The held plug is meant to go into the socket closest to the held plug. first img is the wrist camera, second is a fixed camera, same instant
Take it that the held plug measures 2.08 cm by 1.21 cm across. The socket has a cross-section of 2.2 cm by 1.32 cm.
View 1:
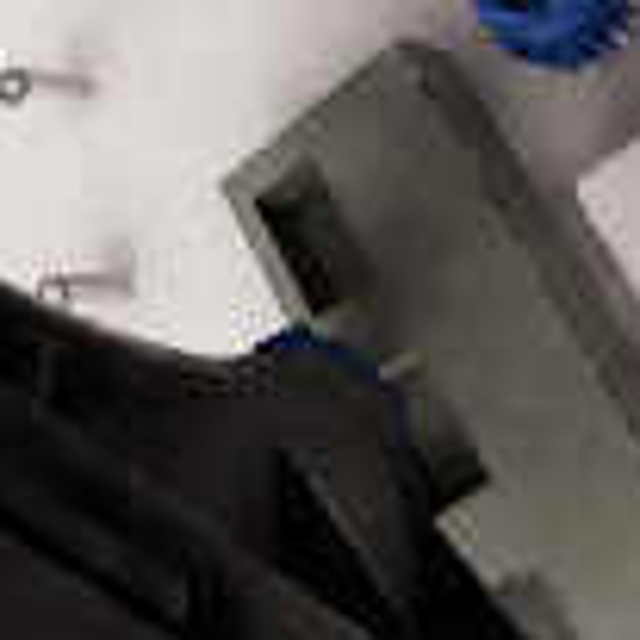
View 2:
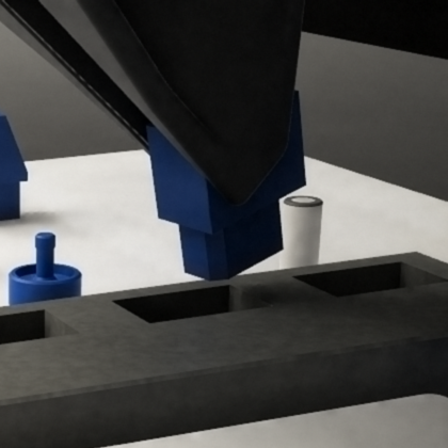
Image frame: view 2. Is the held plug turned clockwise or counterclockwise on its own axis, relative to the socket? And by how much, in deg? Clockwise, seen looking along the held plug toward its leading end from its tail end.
14° counterclockwise
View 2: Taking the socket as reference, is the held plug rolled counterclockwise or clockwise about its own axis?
Counterclockwise
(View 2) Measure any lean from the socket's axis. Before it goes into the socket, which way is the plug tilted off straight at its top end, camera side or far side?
Camera side
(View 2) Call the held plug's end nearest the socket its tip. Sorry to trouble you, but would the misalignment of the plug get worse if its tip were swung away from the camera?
Yes
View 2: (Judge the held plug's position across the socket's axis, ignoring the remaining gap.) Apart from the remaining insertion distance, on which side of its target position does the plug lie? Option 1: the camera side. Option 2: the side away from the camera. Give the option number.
2
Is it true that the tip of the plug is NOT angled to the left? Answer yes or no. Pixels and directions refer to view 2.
yes
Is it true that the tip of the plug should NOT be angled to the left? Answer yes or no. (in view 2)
no
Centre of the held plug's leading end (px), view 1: (355, 386)
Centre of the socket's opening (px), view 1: (418, 434)
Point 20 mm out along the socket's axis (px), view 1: (347, 450)
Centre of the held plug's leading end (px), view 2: (238, 258)
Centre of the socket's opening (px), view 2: (191, 303)
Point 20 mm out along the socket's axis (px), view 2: (196, 179)
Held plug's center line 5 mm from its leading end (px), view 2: (235, 230)
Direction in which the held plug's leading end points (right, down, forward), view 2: [0.20, 0.85, 0.48]
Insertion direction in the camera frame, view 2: [0.03, 0.93, 0.36]
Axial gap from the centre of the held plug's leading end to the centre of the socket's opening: 0.0057 m
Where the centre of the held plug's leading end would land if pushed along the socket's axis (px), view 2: (236, 292)
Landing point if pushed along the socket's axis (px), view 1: (374, 383)
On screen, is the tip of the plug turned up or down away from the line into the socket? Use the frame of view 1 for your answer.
up
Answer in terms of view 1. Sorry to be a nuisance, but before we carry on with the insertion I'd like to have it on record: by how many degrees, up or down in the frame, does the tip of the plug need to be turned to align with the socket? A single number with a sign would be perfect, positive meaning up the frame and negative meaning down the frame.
-10°
